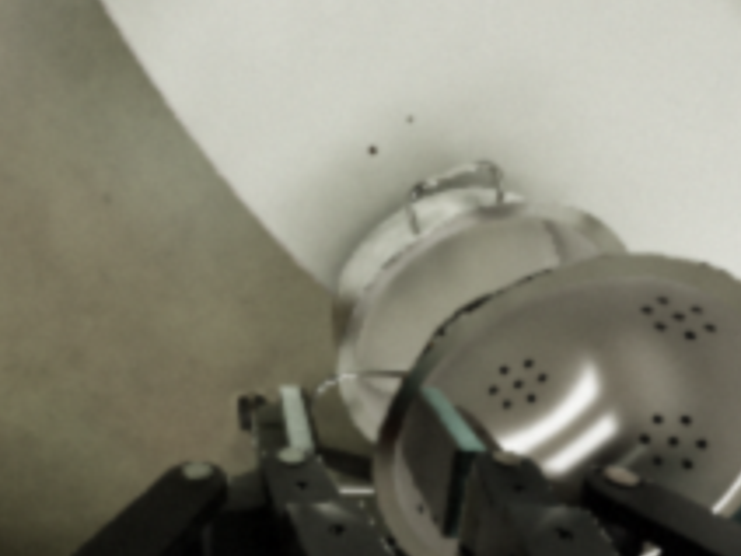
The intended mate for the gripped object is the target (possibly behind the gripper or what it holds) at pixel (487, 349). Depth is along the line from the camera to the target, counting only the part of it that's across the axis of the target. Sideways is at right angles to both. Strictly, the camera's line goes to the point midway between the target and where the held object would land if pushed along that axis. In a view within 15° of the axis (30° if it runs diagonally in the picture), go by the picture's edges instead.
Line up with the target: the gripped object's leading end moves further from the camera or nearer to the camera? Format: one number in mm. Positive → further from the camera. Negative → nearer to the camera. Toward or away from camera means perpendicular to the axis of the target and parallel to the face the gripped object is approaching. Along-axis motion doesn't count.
4.1

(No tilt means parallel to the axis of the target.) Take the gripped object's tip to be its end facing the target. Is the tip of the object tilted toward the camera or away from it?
away
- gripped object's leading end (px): (507, 373)
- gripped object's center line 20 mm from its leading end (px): (539, 407)
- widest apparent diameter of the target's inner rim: 291 px
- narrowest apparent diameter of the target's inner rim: 213 px
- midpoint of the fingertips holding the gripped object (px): (351, 420)
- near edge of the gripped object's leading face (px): (452, 312)
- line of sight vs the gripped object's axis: 37°
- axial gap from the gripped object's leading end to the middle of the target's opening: 18.4 mm
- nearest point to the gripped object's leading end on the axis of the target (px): (515, 380)
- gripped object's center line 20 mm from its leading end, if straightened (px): (542, 411)
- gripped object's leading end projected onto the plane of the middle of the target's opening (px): (480, 343)
